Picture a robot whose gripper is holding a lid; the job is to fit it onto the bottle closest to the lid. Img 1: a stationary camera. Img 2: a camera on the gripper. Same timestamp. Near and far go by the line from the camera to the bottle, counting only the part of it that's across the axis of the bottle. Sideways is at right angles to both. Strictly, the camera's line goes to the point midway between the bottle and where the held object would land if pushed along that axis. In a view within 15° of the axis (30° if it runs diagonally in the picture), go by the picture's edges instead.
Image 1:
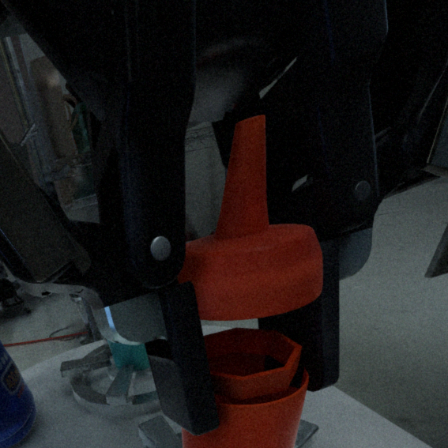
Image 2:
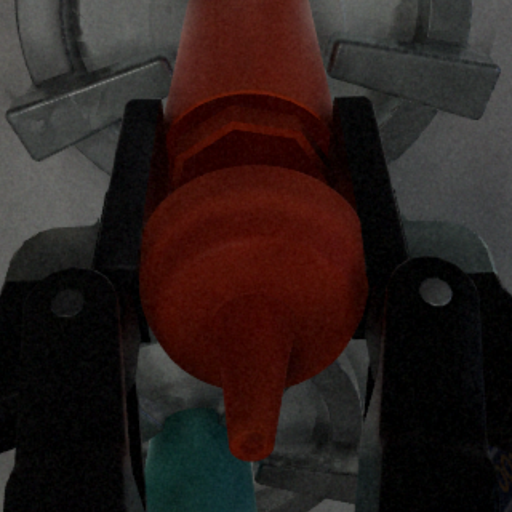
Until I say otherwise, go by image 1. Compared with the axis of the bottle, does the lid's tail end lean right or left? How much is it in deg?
1° right

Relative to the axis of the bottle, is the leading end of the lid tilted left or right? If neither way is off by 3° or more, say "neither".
neither

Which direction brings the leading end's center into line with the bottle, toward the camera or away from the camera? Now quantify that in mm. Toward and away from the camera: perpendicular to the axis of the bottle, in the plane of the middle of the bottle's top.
2.1 mm toward

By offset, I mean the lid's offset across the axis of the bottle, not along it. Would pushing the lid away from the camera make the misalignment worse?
Yes

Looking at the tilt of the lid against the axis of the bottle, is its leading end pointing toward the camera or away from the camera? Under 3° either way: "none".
none

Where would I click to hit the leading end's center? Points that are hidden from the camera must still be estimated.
(236, 295)

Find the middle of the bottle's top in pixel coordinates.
(239, 350)

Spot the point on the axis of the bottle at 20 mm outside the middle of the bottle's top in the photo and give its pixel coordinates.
(244, 274)

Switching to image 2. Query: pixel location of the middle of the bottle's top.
(250, 197)

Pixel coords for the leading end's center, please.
(254, 262)

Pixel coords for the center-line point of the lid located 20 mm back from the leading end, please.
(258, 359)

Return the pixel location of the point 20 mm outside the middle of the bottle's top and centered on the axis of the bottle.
(255, 271)

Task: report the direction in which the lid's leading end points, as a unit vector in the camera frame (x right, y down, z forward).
[-0.04, -0.44, 0.90]

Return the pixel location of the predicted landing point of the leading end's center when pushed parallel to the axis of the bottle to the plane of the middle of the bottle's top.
(250, 210)

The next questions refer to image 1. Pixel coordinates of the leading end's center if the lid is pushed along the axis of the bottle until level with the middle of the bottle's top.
(233, 346)
